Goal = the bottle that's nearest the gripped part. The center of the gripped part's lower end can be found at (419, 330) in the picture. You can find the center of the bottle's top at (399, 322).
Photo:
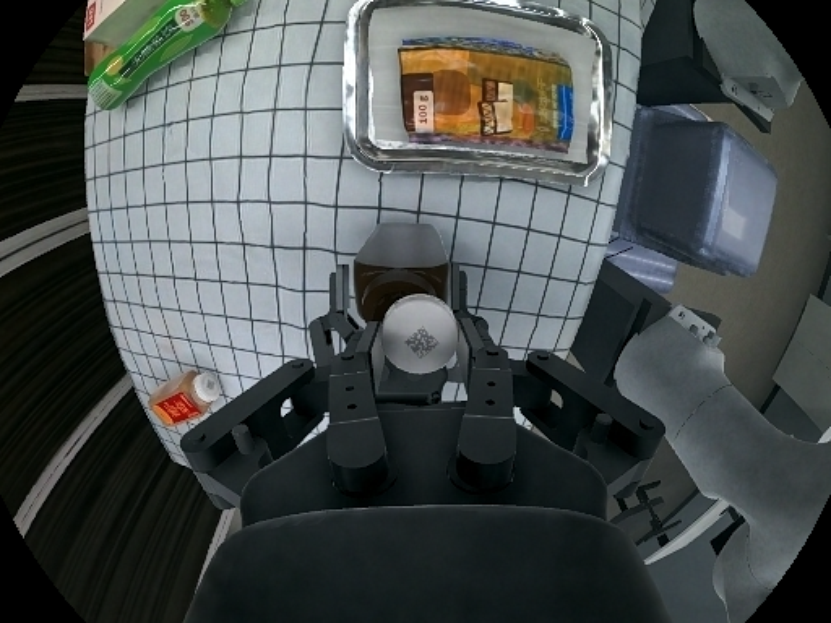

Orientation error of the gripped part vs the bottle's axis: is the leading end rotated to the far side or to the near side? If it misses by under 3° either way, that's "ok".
Far side
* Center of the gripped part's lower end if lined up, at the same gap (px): (399, 331)
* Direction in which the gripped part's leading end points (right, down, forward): [0.01, -0.26, 0.97]
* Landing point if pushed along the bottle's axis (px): (419, 321)
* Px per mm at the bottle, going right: 1.8
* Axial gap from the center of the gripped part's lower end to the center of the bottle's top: 9 mm
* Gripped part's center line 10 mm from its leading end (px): (419, 337)
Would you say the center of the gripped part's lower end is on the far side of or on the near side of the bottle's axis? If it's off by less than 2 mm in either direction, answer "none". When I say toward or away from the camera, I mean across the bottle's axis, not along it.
none
